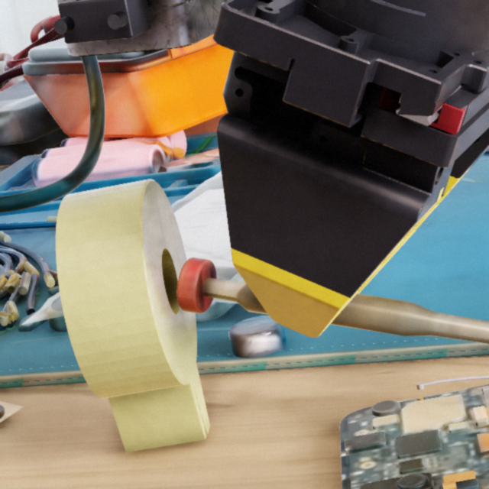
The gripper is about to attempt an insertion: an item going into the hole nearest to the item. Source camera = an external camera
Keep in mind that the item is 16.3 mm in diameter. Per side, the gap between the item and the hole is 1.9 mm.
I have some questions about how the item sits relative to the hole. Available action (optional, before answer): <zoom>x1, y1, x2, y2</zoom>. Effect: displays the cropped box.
<zoom>150, 230, 280, 360</zoom>
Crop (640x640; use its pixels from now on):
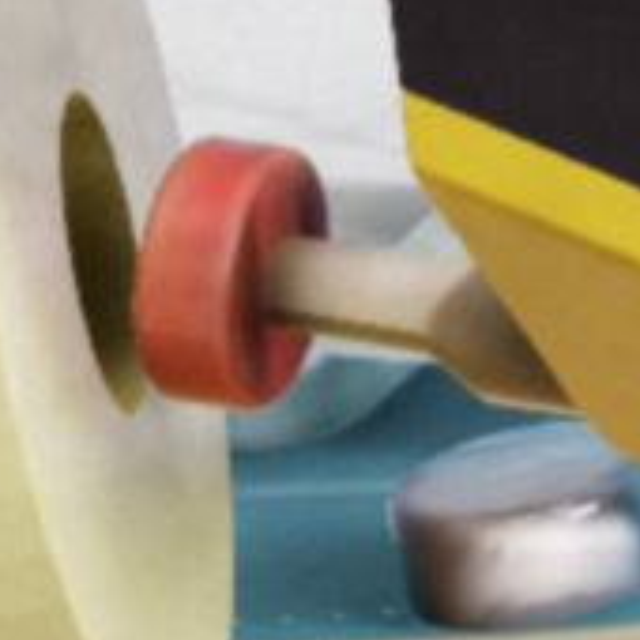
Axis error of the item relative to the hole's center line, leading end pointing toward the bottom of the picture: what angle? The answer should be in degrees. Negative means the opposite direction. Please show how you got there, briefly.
Leading end at [183, 265]
20 mm back along its center line: [486, 314]
If it were straight, that would be at [502, 209]
The difference has a component of 100.8 px toward the bottom of the picture
At about 16.54 px/mm, that's 100.8 / 16.54 = 6.1 mm
Its rear end leans asin(6.1 / 20) = 18° that way, so its leading end points toward the top of the picture
=> -18
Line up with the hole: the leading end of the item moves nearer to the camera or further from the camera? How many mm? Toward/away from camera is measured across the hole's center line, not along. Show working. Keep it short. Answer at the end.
Leading end at [183, 265], hole at [104, 253]
Gap along the axis ≈ 5.1 mm
Pushed straight in, it lands at [103, 279]
Its miss has a component of 5.9 px nearer to the camera
Scale that way ≈ 3.35 px/mm
Offset = 5.9 / 3.35 = 1.8 mm
=> Further, 1.8 mm
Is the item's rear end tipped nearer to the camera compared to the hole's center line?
Yes
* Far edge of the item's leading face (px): [235, 264]
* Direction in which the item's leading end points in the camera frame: [-0.92, -0.14, 0.36]
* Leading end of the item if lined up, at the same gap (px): [184, 238]
